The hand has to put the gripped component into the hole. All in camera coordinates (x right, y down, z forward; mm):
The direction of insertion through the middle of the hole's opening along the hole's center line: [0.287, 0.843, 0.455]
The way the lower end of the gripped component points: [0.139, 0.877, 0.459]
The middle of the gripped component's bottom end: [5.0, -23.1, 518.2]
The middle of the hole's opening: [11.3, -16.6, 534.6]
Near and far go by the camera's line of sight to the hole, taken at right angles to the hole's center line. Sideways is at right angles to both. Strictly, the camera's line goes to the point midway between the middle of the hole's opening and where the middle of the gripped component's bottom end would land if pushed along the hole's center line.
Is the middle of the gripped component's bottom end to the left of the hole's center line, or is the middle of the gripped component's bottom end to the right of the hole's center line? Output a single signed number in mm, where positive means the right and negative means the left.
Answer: -3.5
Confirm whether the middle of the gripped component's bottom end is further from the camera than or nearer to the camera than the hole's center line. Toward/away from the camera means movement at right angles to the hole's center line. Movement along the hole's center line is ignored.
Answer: nearer
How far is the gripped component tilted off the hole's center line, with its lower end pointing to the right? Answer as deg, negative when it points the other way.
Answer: -9
